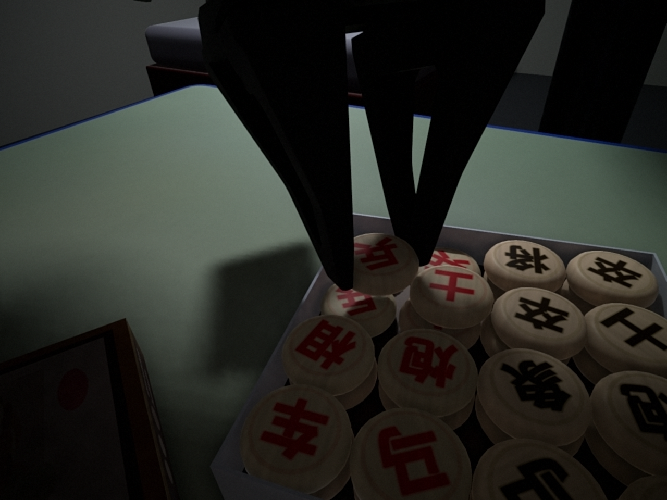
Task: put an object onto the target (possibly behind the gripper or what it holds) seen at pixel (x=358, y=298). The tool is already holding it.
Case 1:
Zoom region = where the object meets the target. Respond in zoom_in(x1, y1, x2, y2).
zoom_in(260, 230, 450, 420)
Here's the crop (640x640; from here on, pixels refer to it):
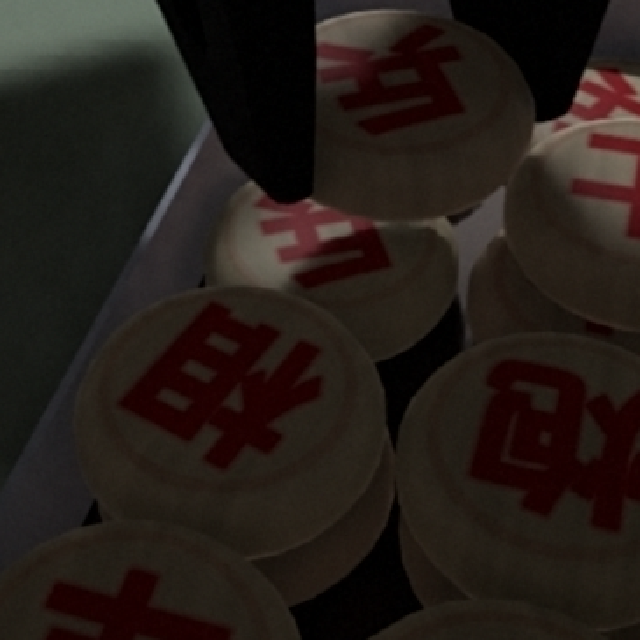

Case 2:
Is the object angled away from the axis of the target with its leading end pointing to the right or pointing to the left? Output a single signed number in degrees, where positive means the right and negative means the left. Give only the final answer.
0

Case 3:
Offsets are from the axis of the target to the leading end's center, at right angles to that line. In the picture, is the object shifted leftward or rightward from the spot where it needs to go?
It's shifted rightward.

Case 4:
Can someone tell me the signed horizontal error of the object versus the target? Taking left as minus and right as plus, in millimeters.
+6.2 mm

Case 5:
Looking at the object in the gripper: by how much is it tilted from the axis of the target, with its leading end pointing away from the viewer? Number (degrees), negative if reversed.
+1
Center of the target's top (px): [330, 230]
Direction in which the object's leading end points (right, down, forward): [0.04, 0.79, 0.61]
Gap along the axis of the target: 11.5 mm
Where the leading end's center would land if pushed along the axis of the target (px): [390, 228]
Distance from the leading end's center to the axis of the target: 6.2 mm
